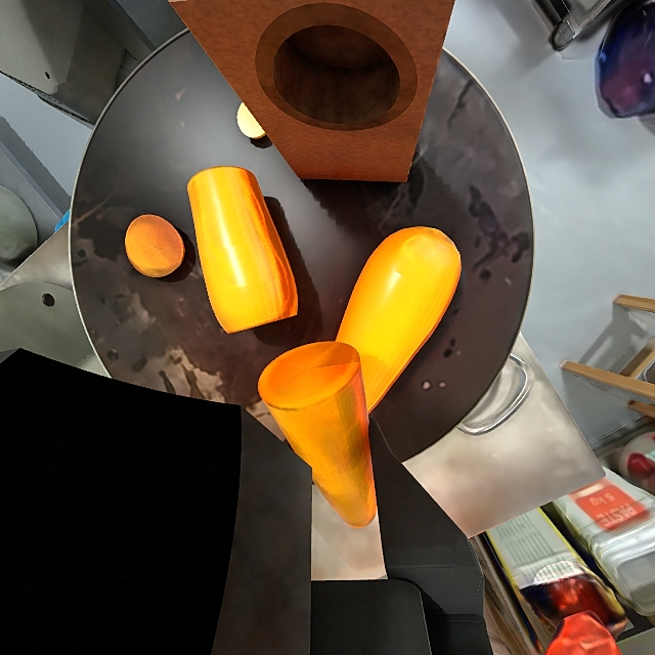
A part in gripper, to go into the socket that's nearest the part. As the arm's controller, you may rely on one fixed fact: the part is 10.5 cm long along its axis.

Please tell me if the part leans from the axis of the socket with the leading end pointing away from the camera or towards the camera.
towards
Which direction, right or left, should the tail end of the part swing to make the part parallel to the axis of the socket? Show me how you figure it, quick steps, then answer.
Leading end at [308, 368]
50 mm back along its center line: [335, 446]
If it were straight, that would be at [299, 471]
The difference has a component of 35.6 px right
At about 2.04 px/mm, that's 35.6 / 2.04 = 17.5 mm
Its tail end leans asin(17.5 / 50) = 20° that way, so its leading end points left
Answer: left
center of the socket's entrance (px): [336, 86]
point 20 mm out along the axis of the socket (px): [330, 147]
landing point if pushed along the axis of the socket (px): [334, 85]
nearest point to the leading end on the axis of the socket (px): [310, 368]
